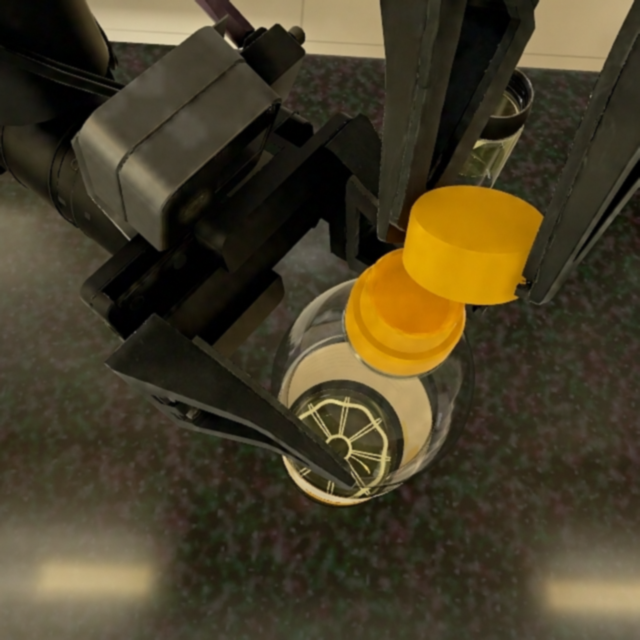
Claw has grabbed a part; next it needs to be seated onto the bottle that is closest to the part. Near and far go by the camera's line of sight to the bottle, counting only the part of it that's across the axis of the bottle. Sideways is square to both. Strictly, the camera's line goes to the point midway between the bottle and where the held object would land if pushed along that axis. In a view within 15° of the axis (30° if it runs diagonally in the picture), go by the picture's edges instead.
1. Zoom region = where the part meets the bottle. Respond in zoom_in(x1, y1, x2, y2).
zoom_in(290, 140, 630, 480)
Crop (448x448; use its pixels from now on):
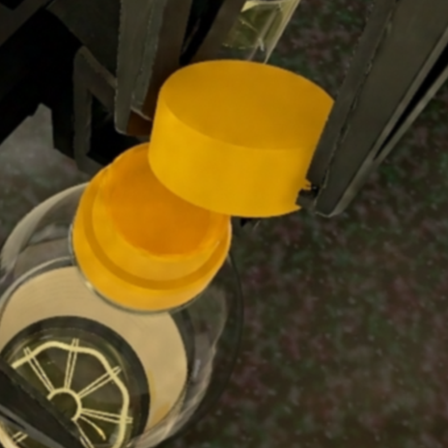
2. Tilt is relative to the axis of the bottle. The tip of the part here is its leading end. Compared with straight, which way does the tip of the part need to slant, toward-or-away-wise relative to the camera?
Away from the camera
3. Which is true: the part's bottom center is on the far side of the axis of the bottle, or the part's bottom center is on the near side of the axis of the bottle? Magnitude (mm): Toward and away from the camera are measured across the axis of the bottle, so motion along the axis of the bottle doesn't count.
far side, 5.3 mm
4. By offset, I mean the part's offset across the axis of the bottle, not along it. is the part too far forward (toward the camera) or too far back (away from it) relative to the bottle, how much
too far back, 5.3 mm
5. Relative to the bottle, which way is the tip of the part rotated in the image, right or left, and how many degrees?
Right, 13.2 degrees
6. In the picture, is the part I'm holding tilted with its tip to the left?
No
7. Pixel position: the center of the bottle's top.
[166, 198]
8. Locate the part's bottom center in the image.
[232, 164]
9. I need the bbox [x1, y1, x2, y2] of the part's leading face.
[147, 119, 320, 218]
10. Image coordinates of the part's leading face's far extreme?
[260, 126]
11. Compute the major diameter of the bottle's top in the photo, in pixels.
135 px
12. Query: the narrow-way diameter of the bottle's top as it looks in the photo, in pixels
119 px
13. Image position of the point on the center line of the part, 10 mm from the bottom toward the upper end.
[246, 113]
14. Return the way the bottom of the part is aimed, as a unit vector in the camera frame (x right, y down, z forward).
[-0.03, 0.75, 0.66]
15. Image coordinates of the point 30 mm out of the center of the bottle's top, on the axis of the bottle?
[207, 113]
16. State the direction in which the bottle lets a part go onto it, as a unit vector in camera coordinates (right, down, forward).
[-0.03, 0.37, 0.93]
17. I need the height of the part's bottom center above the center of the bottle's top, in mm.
12.3 mm
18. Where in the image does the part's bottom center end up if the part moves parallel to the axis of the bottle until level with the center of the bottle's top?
[213, 194]
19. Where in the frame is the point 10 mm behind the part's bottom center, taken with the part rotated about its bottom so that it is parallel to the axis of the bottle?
[251, 135]
